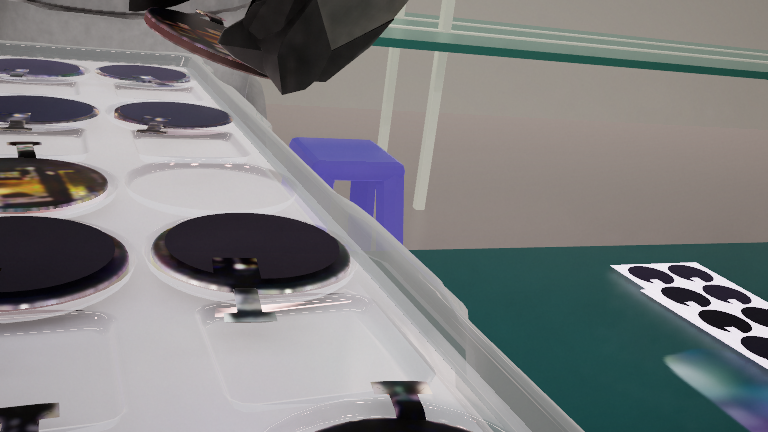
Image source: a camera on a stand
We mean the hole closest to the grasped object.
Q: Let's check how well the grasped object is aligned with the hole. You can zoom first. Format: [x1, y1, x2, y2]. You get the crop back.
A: [20, 0, 380, 360]
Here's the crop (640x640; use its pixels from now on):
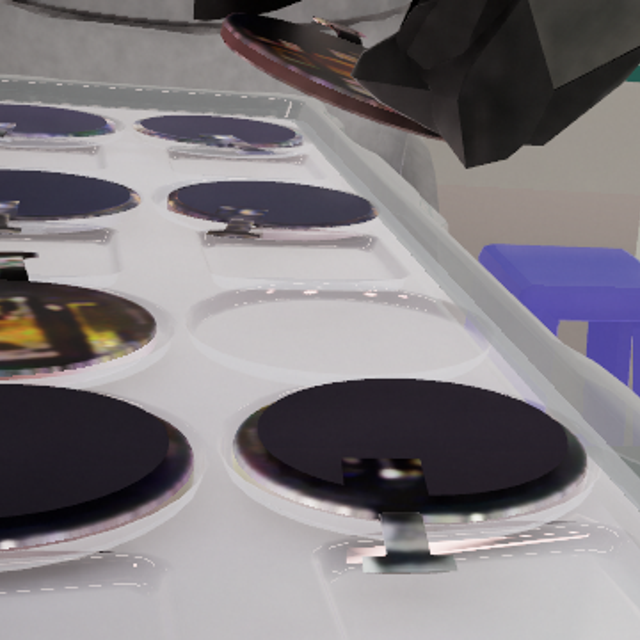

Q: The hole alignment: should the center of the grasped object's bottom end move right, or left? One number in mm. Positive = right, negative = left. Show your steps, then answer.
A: Lower end at (357, 87), hole at (343, 323)
Gap along the axis ≈ 36.9 mm
Pushed straight in, it lands at (346, 300)
Its miss has a component of 2.6 px right
Scale that way ≈ 6.04 px/mm
Offset = 2.6 / 6.04 = 0.4 mm
So: -0.4

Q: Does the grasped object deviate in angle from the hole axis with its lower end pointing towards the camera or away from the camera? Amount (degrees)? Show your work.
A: If it were straight, the grasped object would be seen about 83° from end-on
It's seen about 80° from end-on
Its top leans 83 - 80 = 3° towards the camera, so its lower end points away from the camera
So: 3 deg away

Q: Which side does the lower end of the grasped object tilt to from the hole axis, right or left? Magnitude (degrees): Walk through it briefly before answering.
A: Lower end at (357, 87)
10 mm back along its center line: (378, 29)
If it were straight, that would be at (361, 25)
The difference has a component of 17.3 px right
At about 6.27 px/mm, that's 17.3 / 6.27 = 2.8 mm
Its top leans asin(2.8 / 10) = 16° that way, so its lower end points left
So: 16 deg left

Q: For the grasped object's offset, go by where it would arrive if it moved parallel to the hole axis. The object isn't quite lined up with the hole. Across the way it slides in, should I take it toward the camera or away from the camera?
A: toward

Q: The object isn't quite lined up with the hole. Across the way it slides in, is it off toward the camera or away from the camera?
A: away
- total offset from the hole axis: 13.8 mm
